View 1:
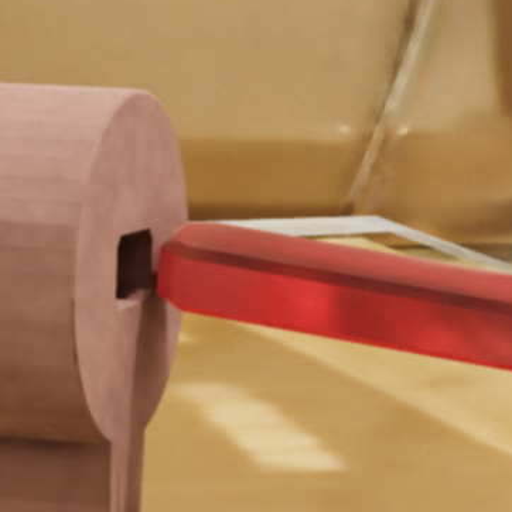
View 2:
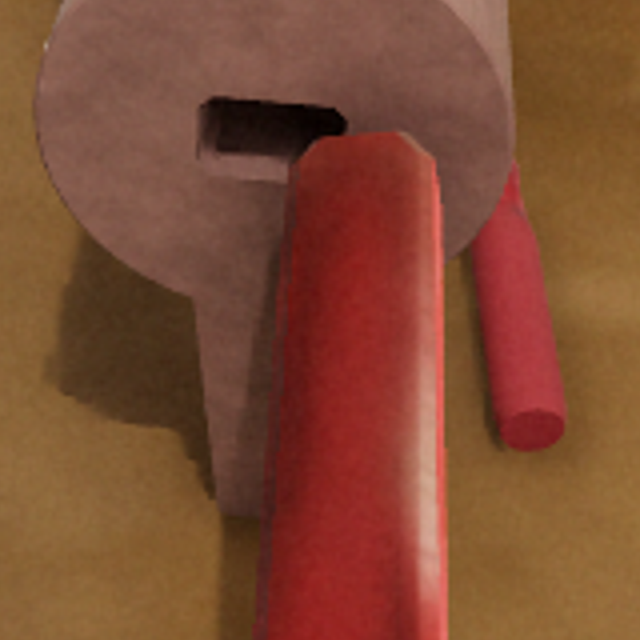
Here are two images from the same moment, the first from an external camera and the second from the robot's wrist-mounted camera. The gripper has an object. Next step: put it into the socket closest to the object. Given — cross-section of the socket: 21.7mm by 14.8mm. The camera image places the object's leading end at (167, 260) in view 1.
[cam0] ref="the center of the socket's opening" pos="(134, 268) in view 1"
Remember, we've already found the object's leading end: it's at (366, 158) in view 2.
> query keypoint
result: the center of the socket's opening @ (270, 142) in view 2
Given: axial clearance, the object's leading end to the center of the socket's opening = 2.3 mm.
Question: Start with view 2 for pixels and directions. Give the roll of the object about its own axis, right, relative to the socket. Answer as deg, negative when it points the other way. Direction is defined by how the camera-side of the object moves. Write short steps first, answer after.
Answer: Across its leading end, its midline runs from (318, 162) to (415, 154)
Matched to the socket, that would run from (317, 154) to (415, 162)
So it's rolled about 12° left
So: -12
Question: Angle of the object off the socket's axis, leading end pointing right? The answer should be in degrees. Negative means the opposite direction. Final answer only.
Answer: -1
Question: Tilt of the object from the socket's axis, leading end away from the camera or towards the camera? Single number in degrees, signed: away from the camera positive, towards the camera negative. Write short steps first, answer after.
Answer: If it were straight, the object would be seen about 38° from end-on
It's seen about 45° from end-on
Its rear end leans 45 - 38 = 7° away from the camera, so its leading end points towards the camera
So: -7
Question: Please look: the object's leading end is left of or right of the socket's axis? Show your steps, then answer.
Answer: Leading end at (366, 158), socket at (270, 142)
Gap along the axis ≈ 2.3 mm
Pushed straight in, it lands at (367, 148)
Its miss has a component of 96.7 px right
Scale that way ≈ 6.81 px/mm
Offset = 96.7 / 6.81 = 14.2 mm
So: right
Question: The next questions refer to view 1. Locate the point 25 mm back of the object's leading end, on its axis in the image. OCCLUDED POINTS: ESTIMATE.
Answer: (285, 282)
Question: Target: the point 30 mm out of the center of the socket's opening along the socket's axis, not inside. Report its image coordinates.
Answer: (279, 277)
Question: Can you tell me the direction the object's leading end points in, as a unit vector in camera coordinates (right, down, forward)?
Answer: [-0.96, -0.17, 0.24]
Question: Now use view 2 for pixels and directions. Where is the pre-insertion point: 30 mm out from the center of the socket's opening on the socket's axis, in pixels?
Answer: (250, 282)
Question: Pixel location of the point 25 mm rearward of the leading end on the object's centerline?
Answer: (360, 290)
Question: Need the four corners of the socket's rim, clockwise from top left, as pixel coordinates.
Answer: (198, 95), (348, 108), (341, 187), (197, 174)
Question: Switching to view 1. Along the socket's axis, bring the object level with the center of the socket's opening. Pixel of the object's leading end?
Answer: (156, 260)
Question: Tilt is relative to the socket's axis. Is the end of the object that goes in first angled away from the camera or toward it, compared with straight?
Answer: toward
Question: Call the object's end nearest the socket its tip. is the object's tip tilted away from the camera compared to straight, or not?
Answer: no
